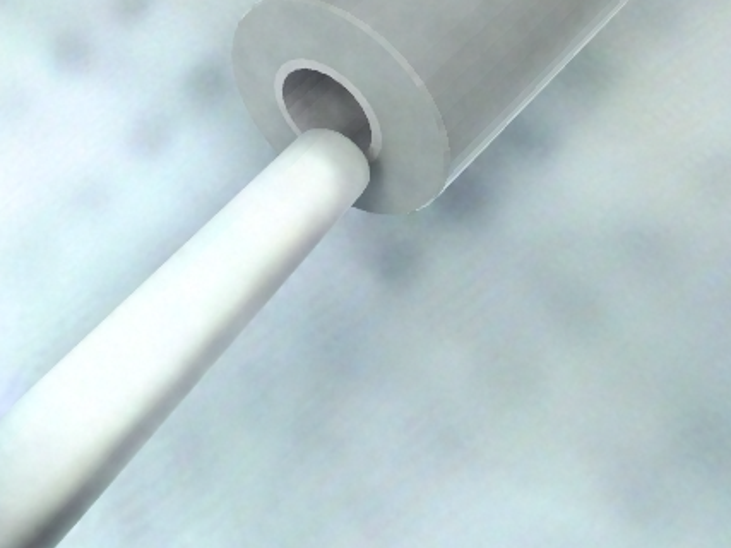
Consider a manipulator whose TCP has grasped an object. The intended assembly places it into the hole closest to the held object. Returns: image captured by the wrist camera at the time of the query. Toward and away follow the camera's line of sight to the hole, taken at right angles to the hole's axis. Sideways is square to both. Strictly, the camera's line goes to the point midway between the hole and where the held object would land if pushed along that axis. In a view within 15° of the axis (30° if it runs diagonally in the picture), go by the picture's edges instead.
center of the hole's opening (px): (324, 114)
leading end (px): (339, 154)
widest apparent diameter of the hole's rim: 111 px
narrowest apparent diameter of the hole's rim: 63 px
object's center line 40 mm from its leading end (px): (106, 400)
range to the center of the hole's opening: 8.0 cm
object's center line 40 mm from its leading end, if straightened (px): (90, 382)
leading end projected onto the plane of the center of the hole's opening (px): (346, 147)
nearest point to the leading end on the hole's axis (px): (317, 121)

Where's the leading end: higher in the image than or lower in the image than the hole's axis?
lower
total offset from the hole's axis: 5.0 mm
